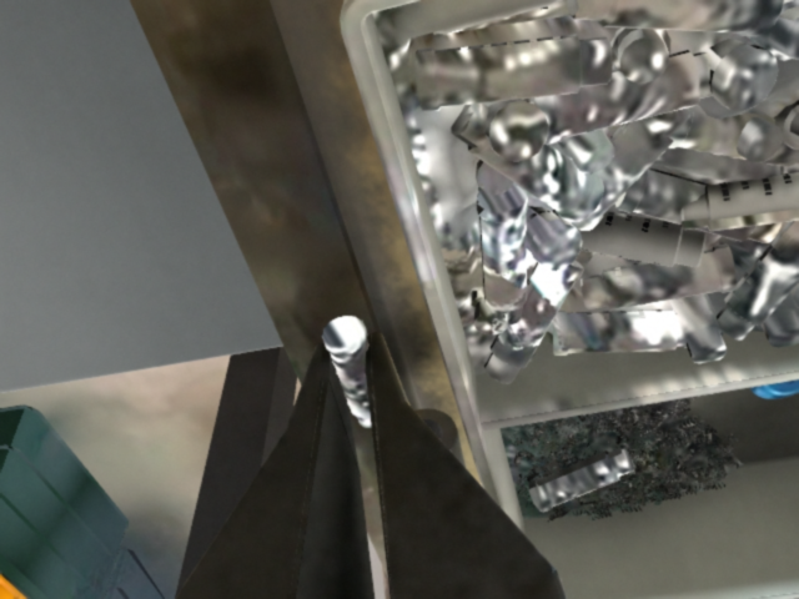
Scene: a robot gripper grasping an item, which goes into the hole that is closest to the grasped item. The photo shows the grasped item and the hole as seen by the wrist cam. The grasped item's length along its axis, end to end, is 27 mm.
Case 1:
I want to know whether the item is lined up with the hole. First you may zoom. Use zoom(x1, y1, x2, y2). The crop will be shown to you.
zoom(270, 250, 510, 490)
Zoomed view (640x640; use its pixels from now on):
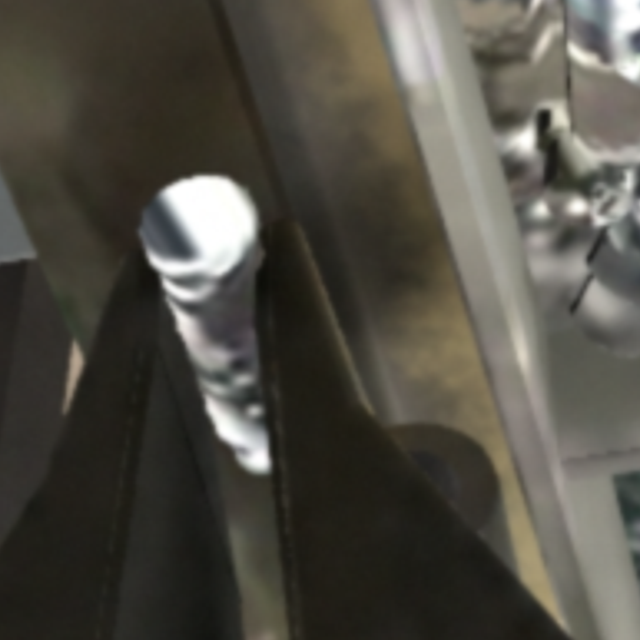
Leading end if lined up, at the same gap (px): (398, 456)
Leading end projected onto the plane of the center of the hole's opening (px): (284, 482)
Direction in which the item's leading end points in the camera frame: [0.19, 0.74, 0.65]
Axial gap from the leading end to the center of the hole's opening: 4.6 mm
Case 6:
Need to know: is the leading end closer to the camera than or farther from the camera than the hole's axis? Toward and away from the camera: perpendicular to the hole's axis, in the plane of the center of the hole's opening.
Farther
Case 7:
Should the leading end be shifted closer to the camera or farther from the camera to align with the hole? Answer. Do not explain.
Closer
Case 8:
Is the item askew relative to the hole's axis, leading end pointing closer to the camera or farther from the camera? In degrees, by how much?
0°
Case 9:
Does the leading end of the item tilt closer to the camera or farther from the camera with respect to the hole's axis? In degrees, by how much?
0°
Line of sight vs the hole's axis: 40°
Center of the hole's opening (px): (407, 492)
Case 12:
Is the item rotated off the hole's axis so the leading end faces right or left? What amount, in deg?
Right, 1°
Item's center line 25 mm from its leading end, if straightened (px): (204, 230)
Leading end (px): (273, 446)
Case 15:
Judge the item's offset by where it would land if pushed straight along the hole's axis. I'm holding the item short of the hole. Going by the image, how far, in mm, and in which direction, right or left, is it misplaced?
9.6 mm, left
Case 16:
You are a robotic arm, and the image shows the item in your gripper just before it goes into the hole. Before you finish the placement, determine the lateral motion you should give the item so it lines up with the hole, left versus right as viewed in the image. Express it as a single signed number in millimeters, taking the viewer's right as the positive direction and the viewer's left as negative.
+9.6 mm
